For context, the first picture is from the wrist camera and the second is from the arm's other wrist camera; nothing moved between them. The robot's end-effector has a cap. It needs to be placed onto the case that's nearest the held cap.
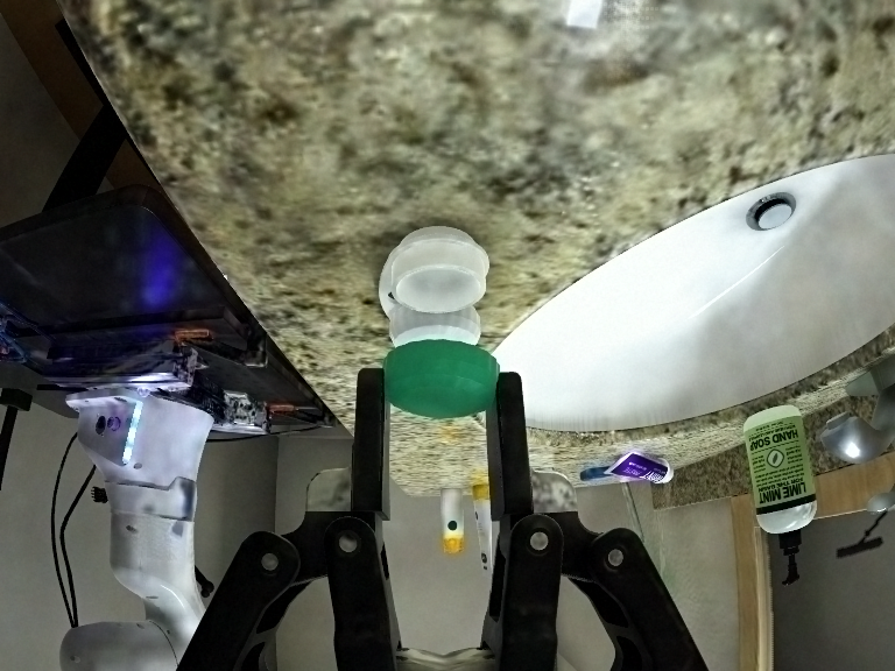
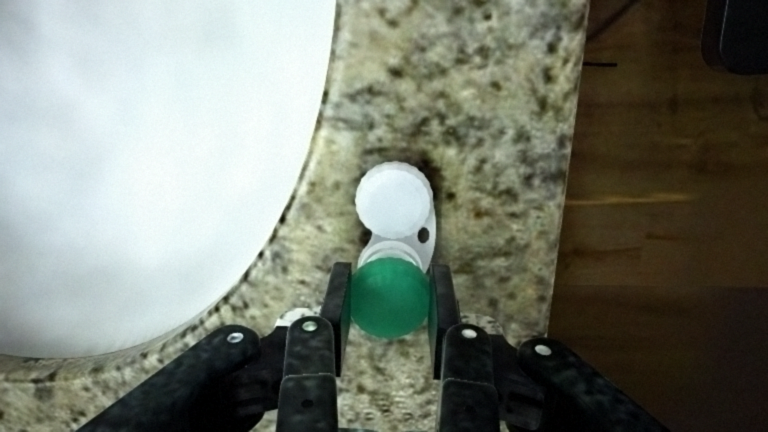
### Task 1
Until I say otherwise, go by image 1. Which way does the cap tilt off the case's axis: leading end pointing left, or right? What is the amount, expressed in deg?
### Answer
Right, 4.1 degrees

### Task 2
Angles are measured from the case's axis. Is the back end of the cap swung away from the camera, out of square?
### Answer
No

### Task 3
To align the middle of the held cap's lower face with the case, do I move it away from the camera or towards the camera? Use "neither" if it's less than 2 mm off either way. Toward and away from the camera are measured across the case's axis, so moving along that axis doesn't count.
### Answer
Towards

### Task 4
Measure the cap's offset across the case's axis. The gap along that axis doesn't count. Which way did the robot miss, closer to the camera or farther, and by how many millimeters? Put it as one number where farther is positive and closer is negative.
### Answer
+4.1 mm
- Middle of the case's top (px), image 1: (438, 291)
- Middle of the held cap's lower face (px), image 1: (441, 368)
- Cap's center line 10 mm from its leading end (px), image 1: (439, 402)
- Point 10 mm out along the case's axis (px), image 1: (439, 322)
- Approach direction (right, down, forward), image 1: [-0.03, -0.91, 0.42]
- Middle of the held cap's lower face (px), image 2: (388, 292)
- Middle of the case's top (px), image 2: (390, 276)
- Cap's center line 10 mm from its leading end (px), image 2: (389, 309)
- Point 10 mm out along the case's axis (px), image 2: (390, 287)
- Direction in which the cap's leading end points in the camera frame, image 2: [-0.03, -0.43, 0.90]
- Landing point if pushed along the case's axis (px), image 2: (390, 267)
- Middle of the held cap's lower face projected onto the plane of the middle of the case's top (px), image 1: (439, 298)

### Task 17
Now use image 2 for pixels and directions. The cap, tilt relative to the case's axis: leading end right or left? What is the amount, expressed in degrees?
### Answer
Left, 4.5 degrees
